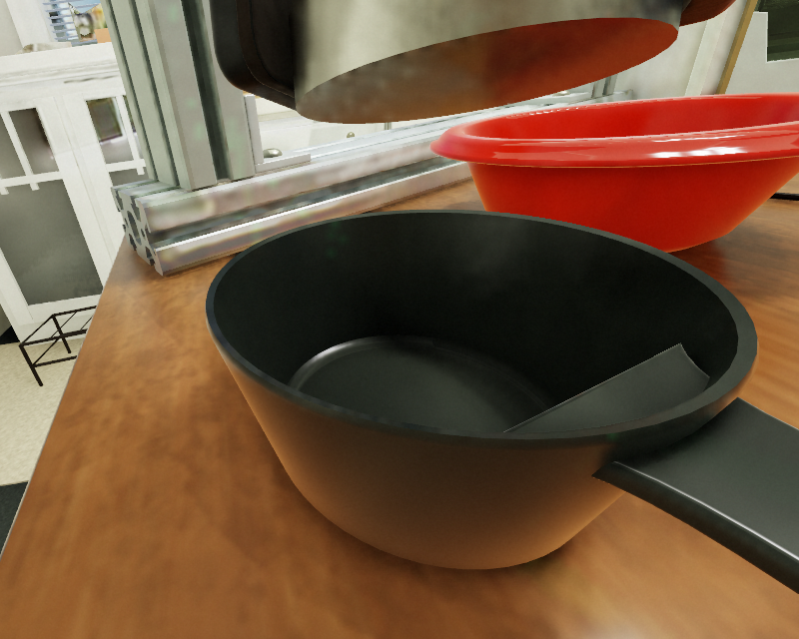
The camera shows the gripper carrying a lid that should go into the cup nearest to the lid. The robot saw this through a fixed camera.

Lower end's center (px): x=456, y=89
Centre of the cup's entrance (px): x=418, y=270
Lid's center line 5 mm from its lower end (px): x=456, y=41
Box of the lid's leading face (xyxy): [295, 17, 678, 123]
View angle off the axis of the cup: 67.1°
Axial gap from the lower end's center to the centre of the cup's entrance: 30 mm
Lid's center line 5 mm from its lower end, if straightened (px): x=459, y=38
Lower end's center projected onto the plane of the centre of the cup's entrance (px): x=440, y=314
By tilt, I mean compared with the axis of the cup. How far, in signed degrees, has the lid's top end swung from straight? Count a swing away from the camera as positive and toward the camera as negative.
+12.1°
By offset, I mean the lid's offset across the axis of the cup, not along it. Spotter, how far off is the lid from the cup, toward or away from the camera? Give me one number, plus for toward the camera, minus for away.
+17 mm
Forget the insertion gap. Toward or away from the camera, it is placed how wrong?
Too much toward the camera
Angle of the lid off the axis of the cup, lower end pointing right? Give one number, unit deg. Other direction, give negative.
+2.5
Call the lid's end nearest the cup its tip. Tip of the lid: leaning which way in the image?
Right
